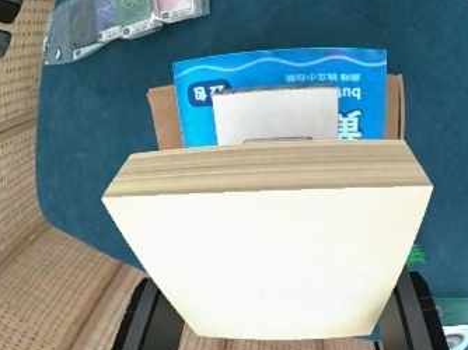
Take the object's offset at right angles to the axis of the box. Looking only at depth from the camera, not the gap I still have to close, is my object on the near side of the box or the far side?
It's on the near side.
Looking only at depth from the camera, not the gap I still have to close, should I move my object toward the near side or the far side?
Toward the far side.
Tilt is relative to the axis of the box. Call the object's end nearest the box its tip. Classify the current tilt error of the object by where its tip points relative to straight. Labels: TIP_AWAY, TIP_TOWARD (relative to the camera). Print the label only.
TIP_TOWARD
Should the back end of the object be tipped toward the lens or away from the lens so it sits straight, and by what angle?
Toward the lens, 13°
